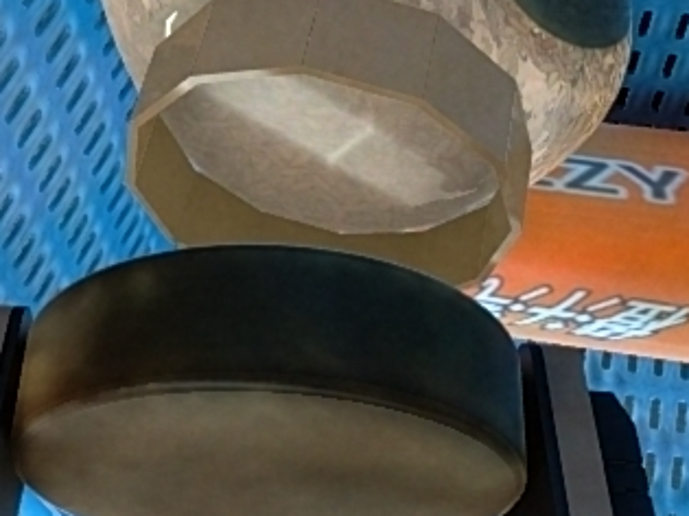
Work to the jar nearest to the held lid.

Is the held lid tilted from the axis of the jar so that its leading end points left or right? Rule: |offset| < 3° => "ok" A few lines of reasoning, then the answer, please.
Leading end at (271,368)
10 mm back along its center line: (268,436)
If it were straight, that would be at (255,435)
The difference has a component of 12.6 px right
At about 7.57 px/mm, that's 12.6 / 7.57 = 1.7 mm
Its back end leans asin(1.7 / 10) = 10° that way, so its leading end points left
Answer: left
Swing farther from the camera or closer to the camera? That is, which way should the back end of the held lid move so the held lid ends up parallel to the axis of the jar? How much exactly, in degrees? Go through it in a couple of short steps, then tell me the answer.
Leading end at (271,368)
10 mm back along its center line: (268,436)
If it were straight, that would be at (255,435)
The difference has a component of 0.5 px closer to the camera
At about 2.69 px/mm, that's 0.5 / 2.69 = 0.2 mm
Its back end leans asin(0.2 / 10) = 1° that way, so its leading end points farther from the camera
Answer: 1° farther
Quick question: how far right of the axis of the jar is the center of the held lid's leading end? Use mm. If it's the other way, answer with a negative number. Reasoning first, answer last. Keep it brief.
Leading end at (271,368), jar at (315,206)
Gap along the axis ≈ 26.8 mm
Pushed straight on, it lands at (310,207)
Its miss has a component of 4.1 px left
Scale that way ≈ 6.8 px/mm
Offset = 4.1 / 6.8 = 0.6 mm
Answer: -0.6
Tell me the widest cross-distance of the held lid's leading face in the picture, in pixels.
491
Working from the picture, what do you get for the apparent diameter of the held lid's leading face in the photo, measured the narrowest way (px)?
214
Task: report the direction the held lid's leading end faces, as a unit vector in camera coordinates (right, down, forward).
[0.06, -0.89, 0.44]
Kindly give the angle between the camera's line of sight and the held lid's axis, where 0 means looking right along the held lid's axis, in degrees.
65
